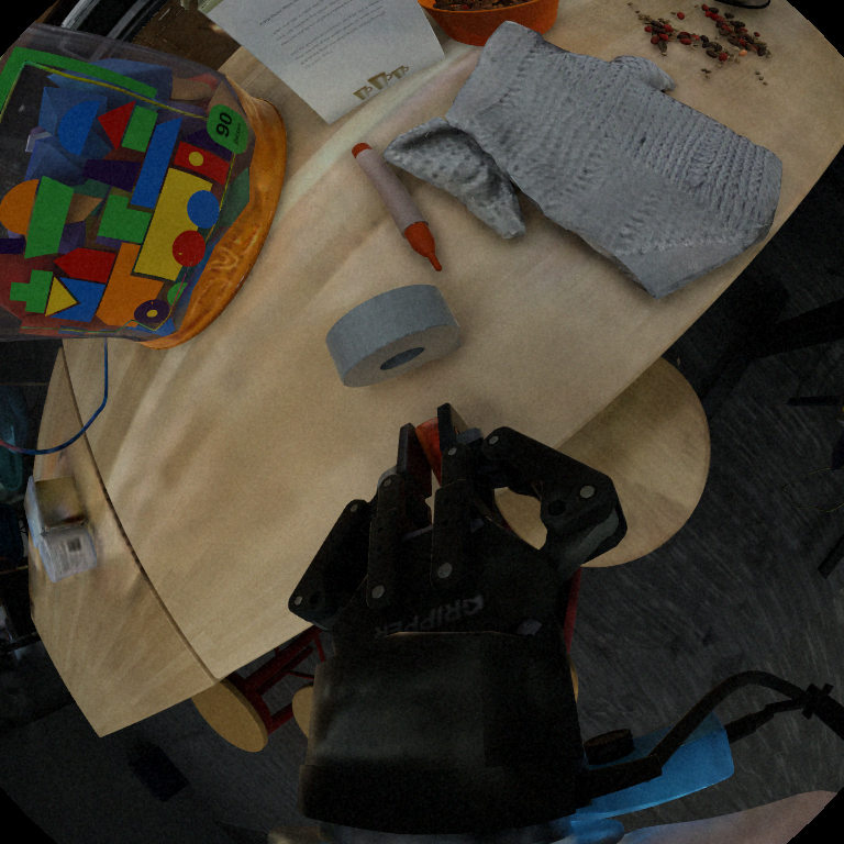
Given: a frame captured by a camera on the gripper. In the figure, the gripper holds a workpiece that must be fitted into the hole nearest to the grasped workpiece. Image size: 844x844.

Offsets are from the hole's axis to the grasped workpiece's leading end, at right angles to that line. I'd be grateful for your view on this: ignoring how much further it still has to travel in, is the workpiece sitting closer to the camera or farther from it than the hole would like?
farther
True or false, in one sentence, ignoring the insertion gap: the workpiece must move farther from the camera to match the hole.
False, it must not move farther from the camera.
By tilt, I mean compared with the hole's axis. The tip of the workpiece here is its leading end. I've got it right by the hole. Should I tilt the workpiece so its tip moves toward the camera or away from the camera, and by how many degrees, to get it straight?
Tip toward the camera, 6°
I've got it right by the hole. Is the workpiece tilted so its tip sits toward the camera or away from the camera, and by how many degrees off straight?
Tip away from the camera, 6°
